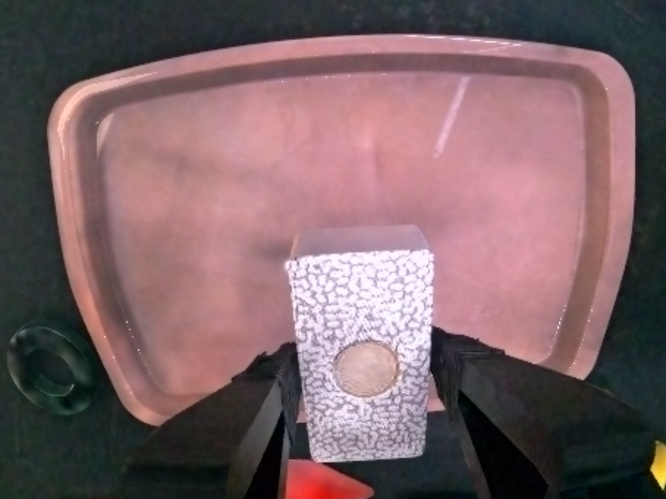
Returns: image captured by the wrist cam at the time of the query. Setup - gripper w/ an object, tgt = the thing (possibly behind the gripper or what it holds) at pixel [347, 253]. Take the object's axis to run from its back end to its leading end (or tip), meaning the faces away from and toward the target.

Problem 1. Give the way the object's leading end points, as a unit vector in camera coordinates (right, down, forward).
[-0.03, -0.48, 0.87]
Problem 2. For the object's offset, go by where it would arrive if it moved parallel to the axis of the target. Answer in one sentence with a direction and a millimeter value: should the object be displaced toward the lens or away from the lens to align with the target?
It should be displaced 16 mm toward the lens.
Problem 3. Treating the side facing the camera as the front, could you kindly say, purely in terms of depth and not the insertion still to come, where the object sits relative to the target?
Behind it
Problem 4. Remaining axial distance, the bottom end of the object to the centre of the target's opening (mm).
31 mm
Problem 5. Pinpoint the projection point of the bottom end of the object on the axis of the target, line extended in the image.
[353, 289]
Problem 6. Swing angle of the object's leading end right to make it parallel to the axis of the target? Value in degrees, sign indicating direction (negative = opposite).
-2
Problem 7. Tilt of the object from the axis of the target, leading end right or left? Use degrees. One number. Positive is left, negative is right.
-2
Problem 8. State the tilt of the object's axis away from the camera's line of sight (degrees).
30
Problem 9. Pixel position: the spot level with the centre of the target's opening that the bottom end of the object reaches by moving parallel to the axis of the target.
[354, 292]
